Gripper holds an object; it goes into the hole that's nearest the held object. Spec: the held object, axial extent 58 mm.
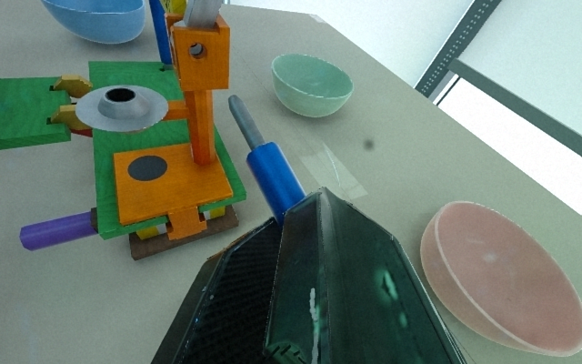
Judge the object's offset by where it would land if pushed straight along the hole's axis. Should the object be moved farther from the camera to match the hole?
No
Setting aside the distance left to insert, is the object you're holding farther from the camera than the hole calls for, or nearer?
Farther
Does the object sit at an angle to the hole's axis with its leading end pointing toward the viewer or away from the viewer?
Toward
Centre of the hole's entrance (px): (197, 52)
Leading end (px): (232, 97)
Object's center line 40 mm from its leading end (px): (282, 190)
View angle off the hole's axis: 27°
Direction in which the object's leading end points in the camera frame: [-0.47, -0.86, 0.20]
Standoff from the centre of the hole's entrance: 34 mm
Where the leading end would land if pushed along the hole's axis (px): (207, 53)
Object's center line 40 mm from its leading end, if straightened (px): (277, 179)
